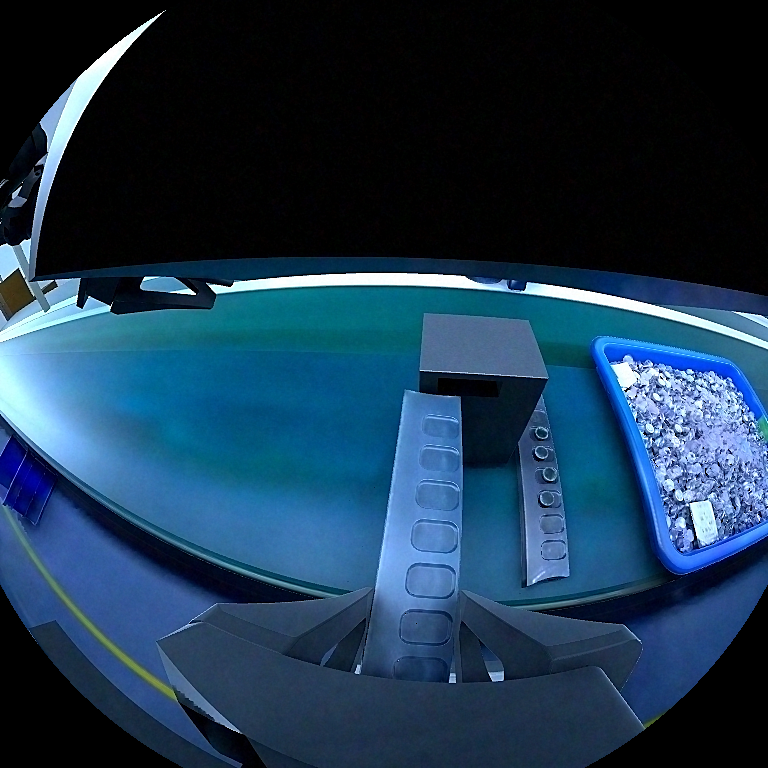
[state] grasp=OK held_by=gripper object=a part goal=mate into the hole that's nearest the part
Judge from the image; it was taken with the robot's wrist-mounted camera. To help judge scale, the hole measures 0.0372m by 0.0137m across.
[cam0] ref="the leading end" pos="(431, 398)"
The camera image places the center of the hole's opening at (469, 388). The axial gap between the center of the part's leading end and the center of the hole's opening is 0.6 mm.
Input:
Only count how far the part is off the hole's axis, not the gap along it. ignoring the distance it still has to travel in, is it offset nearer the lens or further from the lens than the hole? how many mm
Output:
further from the lens, 7.8 mm

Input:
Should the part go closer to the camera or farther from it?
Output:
Closer

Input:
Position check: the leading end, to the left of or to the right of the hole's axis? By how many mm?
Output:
Left, 22.4 mm

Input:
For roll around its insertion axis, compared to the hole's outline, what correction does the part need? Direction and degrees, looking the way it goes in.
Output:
Counterclockwise 6°

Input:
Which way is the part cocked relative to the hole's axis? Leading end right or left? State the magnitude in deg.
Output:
0°

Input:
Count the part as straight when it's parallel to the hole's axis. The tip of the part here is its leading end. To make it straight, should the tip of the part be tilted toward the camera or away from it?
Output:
The tip should be tilted 2° toward the camera.

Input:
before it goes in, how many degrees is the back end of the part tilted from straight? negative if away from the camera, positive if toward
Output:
+2°
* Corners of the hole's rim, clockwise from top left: (438, 377), (503, 381), (498, 397), (436, 394)
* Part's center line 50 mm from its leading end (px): (427, 471)
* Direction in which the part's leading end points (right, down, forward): [0.14, -0.70, 0.70]
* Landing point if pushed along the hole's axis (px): (431, 397)
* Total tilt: 2°
